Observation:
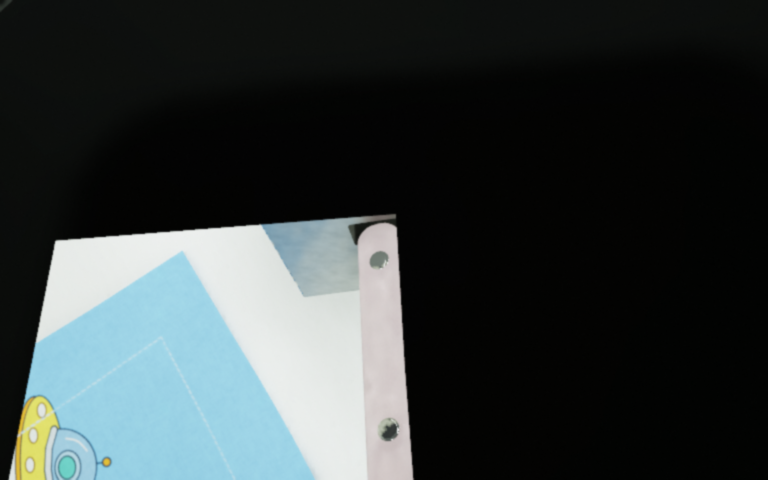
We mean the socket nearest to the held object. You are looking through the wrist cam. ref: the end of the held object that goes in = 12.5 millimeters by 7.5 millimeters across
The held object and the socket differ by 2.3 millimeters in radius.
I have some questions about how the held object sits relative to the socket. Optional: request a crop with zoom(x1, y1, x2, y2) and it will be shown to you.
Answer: zoom(260, 160, 480, 380)
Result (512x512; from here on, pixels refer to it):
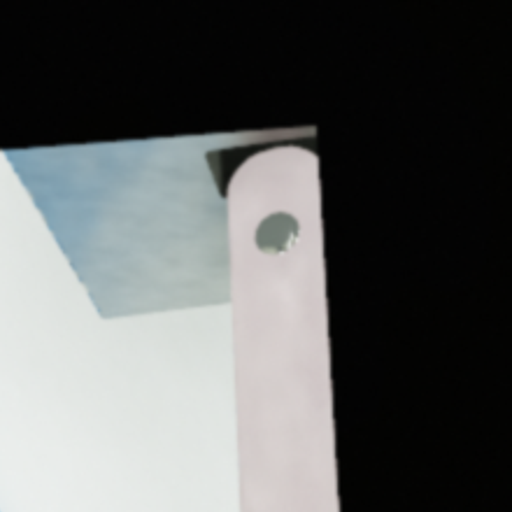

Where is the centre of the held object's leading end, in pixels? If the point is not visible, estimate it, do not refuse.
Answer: (282, 160)

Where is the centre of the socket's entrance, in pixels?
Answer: (281, 167)

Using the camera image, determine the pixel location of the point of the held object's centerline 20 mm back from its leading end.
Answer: (292, 308)

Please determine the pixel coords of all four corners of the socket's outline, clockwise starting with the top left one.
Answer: (203, 151), (344, 131), (356, 182), (221, 200)

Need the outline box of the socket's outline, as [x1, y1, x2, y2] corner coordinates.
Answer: [203, 131, 356, 200]

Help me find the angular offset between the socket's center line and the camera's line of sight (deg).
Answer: 59

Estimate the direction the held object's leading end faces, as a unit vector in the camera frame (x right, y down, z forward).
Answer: [-0.06, -0.86, 0.51]

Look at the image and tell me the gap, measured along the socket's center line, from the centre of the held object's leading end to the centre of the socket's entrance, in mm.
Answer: 0.3

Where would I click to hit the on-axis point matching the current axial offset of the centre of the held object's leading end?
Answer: (281, 169)

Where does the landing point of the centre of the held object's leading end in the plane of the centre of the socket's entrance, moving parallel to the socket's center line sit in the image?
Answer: (282, 158)

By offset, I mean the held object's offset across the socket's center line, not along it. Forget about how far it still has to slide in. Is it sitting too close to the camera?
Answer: Yes

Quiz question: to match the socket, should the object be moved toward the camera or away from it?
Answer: Away from it

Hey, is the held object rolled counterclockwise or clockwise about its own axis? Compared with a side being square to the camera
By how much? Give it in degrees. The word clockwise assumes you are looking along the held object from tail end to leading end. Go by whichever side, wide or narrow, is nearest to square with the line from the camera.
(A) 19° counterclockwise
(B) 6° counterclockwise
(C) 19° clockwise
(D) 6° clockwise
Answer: A

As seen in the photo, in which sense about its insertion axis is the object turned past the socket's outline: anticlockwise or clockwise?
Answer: anticlockwise

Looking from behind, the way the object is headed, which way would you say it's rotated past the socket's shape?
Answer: Counterclockwise.

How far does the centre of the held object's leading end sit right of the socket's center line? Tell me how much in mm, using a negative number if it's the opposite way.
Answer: +0.2

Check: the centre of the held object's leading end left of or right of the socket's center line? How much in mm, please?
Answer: 0.2 mm right
